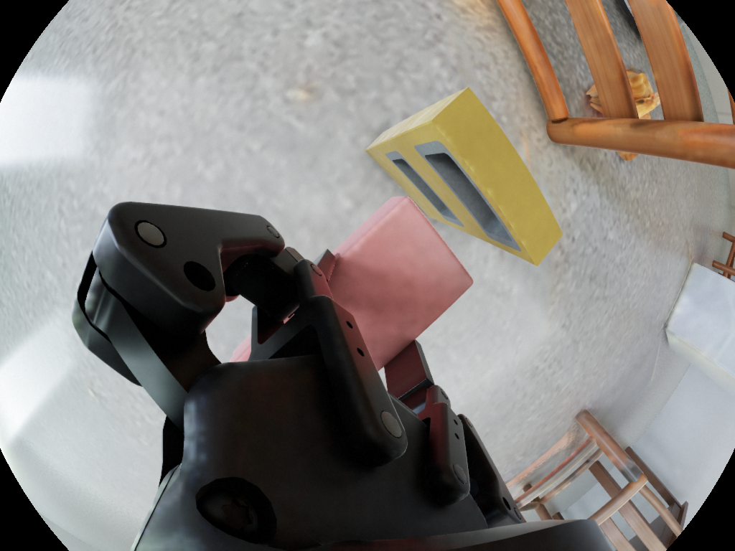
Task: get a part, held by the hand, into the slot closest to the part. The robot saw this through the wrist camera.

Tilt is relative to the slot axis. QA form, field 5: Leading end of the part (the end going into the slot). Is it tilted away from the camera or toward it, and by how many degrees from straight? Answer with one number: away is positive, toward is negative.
5.5°

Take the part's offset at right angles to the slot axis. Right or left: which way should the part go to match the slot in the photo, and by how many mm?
Left, 1 mm

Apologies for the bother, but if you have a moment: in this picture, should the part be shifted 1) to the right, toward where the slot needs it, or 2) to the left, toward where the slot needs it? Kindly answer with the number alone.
2

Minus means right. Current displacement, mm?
-1 mm

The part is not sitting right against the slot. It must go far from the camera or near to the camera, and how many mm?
Far from the camera, by 4 mm.

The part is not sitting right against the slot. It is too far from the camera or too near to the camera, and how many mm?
Too near to the camera, by 4 mm.

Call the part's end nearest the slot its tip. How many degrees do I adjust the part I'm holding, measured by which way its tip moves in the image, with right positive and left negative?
-2.7°

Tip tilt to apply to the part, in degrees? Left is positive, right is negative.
+2.7°

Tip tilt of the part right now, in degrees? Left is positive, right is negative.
-2.7°
